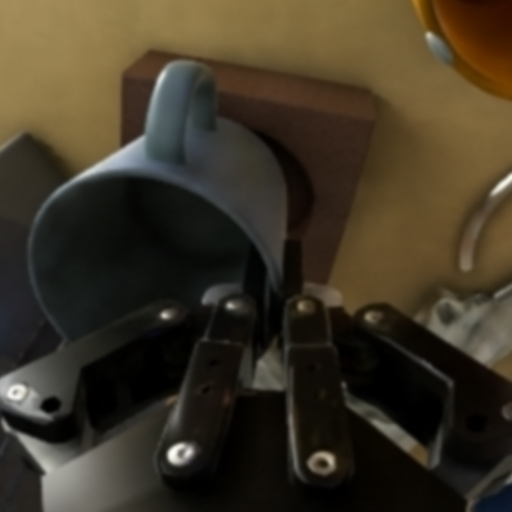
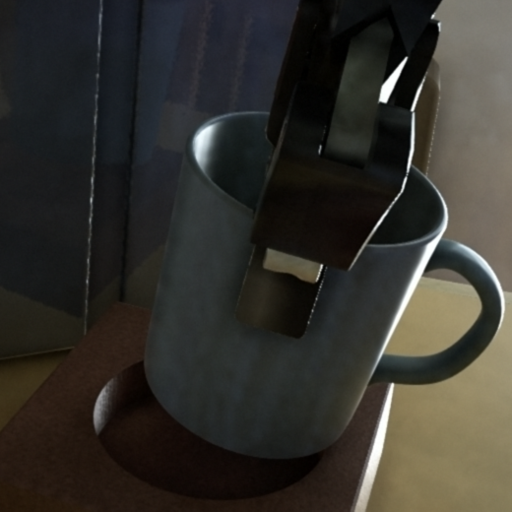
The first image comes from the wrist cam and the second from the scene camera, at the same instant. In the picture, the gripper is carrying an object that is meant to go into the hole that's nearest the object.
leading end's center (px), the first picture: (205, 192)
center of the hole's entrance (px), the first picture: (229, 199)
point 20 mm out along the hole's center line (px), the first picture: (220, 222)
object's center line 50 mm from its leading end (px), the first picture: (177, 241)
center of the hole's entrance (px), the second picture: (211, 417)
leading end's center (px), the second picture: (247, 380)
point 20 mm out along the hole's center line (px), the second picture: (215, 370)
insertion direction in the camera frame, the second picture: [-0.07, 0.93, 0.36]
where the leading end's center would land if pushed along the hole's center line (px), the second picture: (244, 407)
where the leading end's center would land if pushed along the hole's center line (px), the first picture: (211, 180)

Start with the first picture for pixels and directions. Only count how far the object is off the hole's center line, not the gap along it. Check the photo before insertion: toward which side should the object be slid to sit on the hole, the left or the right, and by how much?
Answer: The right, 12.5 mm

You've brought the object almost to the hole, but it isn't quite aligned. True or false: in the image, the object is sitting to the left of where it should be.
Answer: True

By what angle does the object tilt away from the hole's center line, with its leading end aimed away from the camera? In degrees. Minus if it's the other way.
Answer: 10

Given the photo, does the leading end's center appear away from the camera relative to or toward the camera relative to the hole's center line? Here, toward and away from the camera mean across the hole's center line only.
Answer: toward

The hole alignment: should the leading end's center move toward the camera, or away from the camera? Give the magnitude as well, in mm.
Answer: away, 6.7 mm
